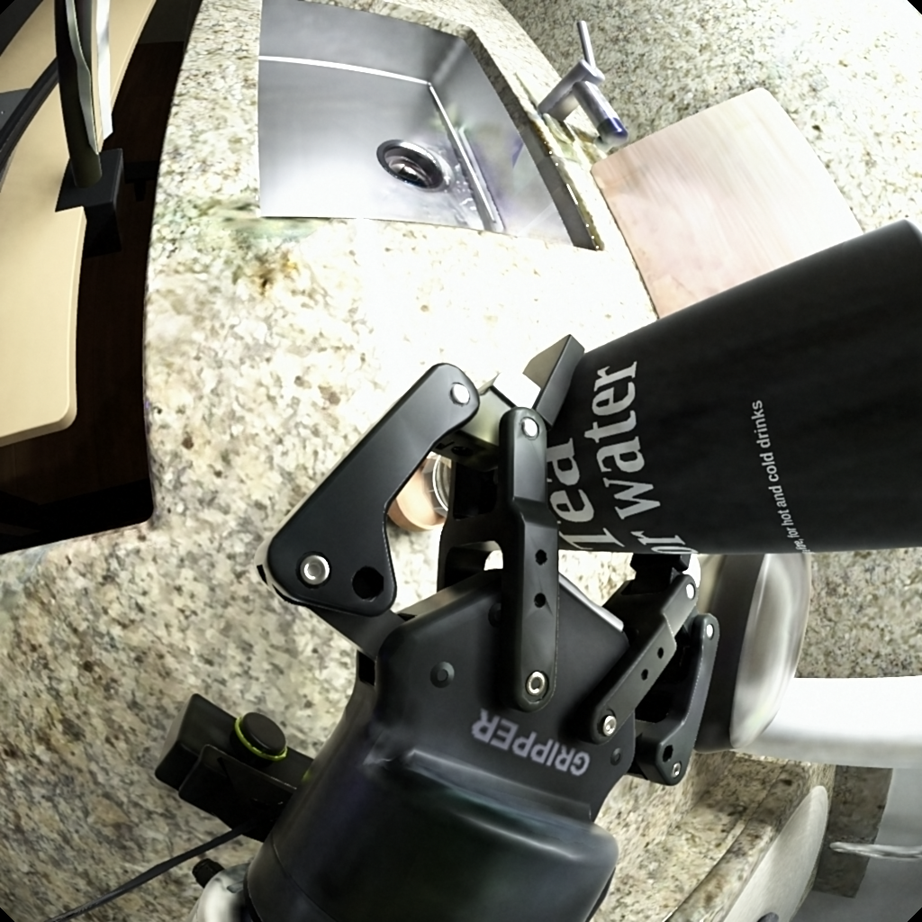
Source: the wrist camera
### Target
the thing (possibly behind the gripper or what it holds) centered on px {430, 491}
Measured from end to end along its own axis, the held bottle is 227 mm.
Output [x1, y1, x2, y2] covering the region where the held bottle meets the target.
[310, 270, 650, 610]
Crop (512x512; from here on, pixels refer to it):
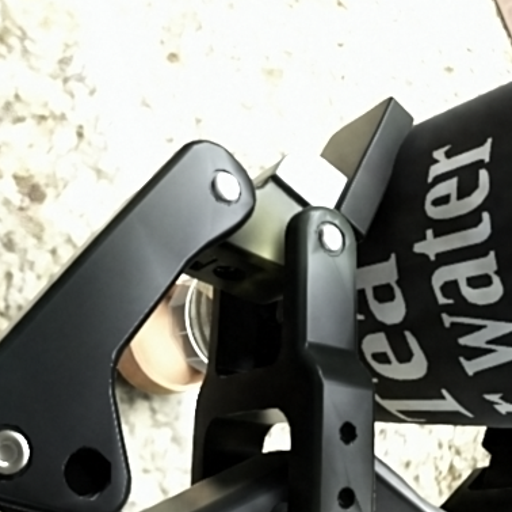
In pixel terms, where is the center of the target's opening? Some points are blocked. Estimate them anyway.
(182, 334)
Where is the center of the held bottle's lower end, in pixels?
(217, 320)
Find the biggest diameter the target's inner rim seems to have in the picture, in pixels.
104 px
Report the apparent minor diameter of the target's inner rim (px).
91 px
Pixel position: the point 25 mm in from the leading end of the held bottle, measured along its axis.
(251, 313)
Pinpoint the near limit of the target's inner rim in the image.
(136, 350)
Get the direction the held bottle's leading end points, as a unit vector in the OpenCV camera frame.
[-0.47, 0.13, 0.87]
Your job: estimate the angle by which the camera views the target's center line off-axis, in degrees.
27 deg
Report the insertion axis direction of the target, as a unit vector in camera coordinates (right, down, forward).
[-0.49, 0.22, 0.85]
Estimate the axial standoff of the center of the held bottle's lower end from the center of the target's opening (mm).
30 mm
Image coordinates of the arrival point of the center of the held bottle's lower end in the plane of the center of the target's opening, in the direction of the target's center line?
(183, 333)
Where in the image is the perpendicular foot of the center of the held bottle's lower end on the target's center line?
(216, 321)
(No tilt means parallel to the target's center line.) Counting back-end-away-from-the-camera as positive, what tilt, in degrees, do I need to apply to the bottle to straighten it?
3 degrees
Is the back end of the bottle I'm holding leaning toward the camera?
Yes.
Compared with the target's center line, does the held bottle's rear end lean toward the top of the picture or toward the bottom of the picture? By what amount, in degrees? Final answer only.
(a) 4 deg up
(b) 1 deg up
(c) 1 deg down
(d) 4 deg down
d
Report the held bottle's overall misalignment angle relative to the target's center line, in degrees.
5 deg
